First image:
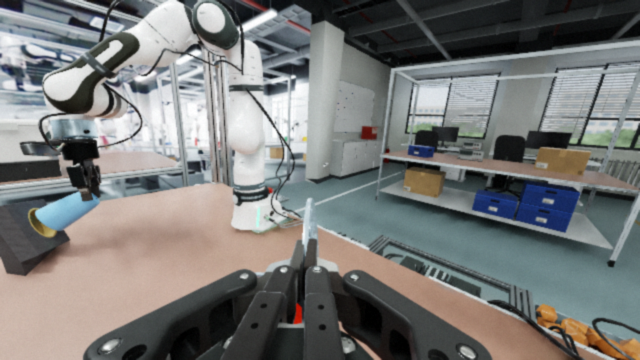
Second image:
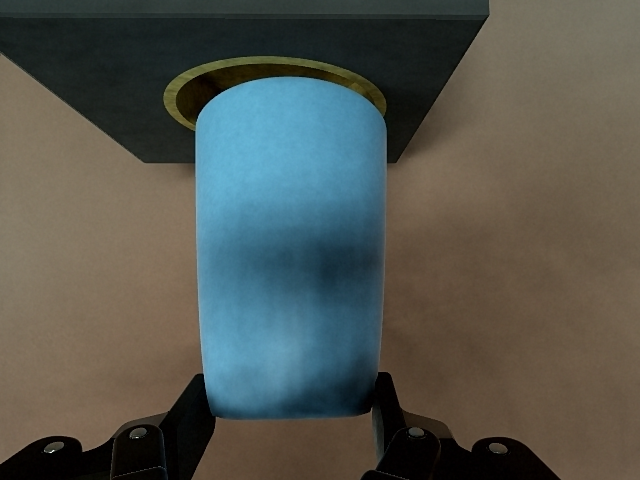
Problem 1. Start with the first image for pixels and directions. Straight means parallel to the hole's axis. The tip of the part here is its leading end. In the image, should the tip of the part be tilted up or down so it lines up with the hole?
up
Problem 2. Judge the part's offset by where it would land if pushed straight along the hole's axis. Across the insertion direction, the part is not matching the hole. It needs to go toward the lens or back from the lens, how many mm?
Toward the lens, 6 mm.
